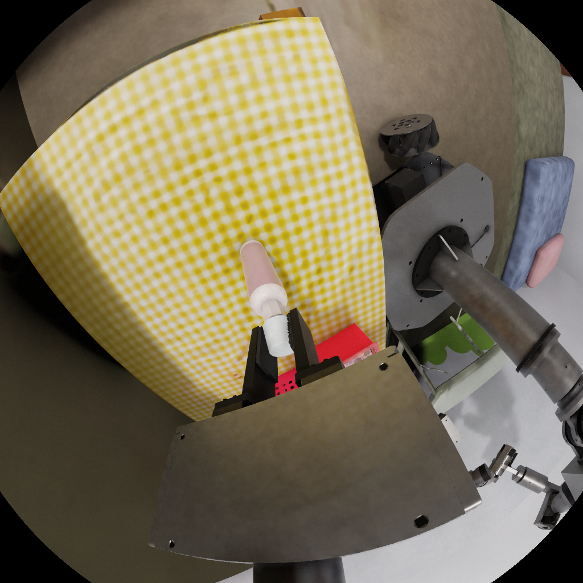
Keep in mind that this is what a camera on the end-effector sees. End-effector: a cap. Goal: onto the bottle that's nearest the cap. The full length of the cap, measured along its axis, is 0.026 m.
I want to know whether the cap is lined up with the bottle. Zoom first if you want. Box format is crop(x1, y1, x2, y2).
crop(230, 270, 330, 370)
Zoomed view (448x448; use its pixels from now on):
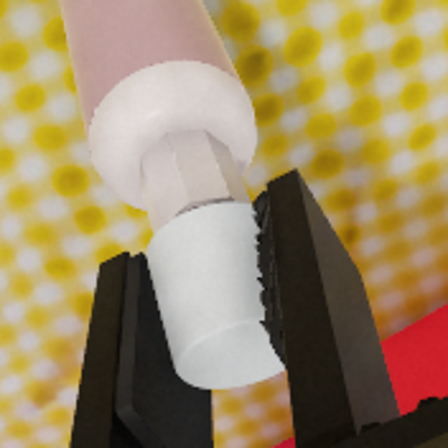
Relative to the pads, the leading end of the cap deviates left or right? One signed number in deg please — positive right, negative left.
0
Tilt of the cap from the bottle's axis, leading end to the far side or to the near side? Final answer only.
Near side
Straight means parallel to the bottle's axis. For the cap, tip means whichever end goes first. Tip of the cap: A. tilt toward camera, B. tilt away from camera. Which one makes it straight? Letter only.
B
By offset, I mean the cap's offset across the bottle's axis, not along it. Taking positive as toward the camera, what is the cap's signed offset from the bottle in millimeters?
+2.5 mm
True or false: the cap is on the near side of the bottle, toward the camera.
True
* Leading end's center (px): x=211, y=241
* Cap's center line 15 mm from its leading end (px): x=230, y=306
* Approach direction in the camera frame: [-0.27, -0.57, 0.77]
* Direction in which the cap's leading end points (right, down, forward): [-0.27, -0.74, 0.62]
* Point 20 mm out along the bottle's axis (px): x=233, y=307
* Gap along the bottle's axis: 4.2 mm
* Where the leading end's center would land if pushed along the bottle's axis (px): x=206, y=226
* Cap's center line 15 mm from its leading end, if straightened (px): x=230, y=295
